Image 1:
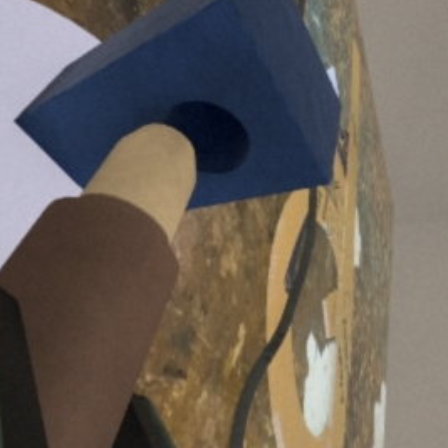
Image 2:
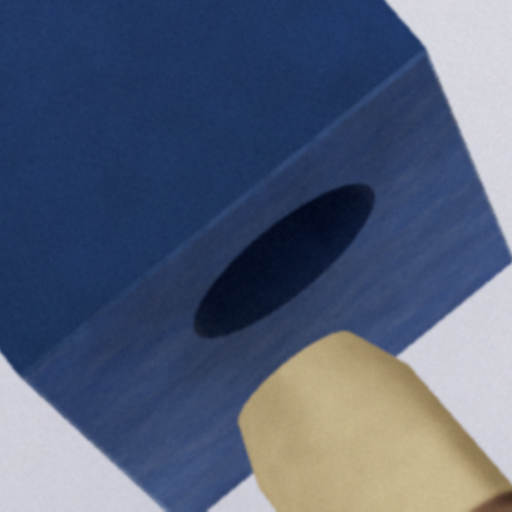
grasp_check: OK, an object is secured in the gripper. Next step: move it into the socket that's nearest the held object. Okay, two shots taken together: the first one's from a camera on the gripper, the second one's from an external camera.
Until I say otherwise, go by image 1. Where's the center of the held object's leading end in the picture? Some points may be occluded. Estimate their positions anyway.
(166, 146)

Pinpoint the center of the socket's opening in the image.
(204, 140)

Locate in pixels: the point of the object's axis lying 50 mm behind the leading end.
(79, 305)

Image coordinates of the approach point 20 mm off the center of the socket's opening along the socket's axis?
(182, 187)

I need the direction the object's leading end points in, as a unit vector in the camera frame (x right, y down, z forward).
[0.35, -0.73, 0.59]

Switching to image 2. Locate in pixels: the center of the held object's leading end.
(290, 373)

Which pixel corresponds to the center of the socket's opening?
(284, 261)

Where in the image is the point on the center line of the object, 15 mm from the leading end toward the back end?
(365, 465)

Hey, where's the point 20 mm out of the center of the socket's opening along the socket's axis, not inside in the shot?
(383, 382)

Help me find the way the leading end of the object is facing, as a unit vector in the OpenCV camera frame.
[-0.61, -0.71, 0.35]

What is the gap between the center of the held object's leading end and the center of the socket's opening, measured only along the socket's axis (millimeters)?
10 mm

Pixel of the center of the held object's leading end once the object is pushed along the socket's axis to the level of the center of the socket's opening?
(240, 310)

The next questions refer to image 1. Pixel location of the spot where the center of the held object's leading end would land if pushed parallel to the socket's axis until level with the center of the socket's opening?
(178, 124)

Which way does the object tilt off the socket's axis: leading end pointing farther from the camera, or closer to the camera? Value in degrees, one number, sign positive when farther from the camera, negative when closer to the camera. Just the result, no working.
-1

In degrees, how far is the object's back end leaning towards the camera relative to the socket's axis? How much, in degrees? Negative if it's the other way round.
-1

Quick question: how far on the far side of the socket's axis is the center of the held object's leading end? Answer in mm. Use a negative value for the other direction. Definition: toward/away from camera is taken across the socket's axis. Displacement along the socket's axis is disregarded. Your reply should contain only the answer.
-1
